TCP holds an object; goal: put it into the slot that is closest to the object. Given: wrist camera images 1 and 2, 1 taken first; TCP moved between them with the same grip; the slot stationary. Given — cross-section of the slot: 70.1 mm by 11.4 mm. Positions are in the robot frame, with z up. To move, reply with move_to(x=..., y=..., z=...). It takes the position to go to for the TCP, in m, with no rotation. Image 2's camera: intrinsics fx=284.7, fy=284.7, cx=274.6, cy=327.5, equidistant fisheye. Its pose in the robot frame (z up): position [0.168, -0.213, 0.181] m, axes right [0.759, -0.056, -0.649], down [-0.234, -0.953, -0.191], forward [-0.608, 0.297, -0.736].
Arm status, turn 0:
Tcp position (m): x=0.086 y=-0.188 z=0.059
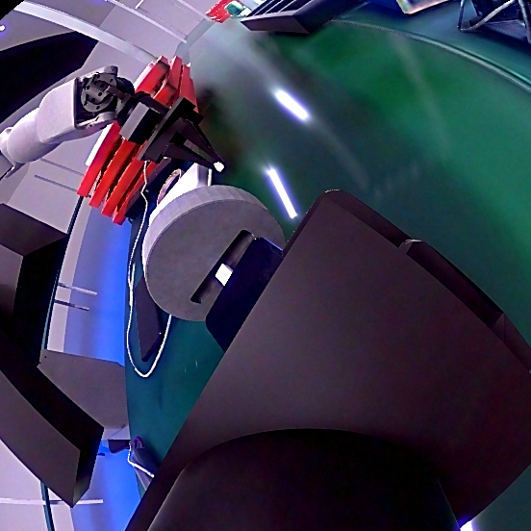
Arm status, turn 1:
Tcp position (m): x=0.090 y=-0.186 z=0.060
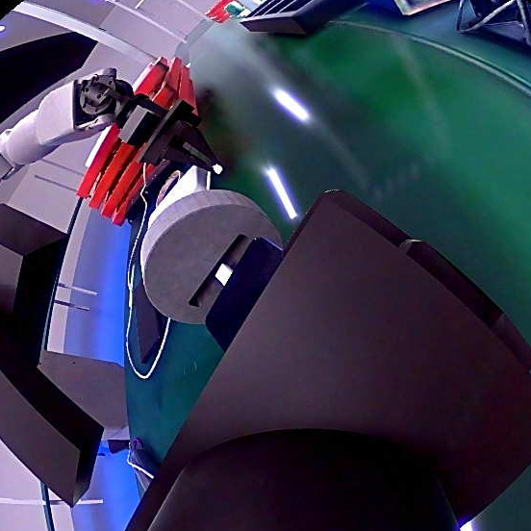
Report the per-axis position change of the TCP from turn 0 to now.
x=0.004 y=0.002 z=0.001
